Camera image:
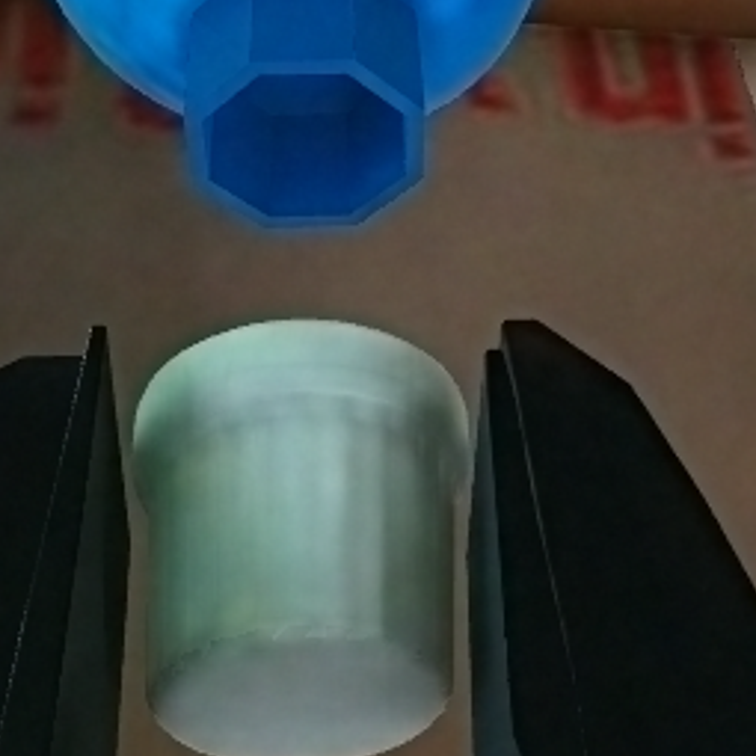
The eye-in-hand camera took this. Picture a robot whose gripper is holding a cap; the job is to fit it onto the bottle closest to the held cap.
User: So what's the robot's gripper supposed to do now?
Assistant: Tilt the cap's rear end 3 degrees away from the camera, pivoting on its leading end. Move the cap 12.5 mm towards the camera. Then push it straight on.
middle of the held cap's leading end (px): (303, 418)
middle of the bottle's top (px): (307, 148)
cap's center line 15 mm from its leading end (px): (302, 589)
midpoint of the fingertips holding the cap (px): (302, 475)
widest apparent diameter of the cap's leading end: 329 px
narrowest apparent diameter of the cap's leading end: 195 px
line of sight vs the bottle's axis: 45 degrees
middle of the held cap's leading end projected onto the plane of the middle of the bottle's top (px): (302, 248)
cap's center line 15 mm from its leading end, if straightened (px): (303, 594)
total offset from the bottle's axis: 12.5 mm
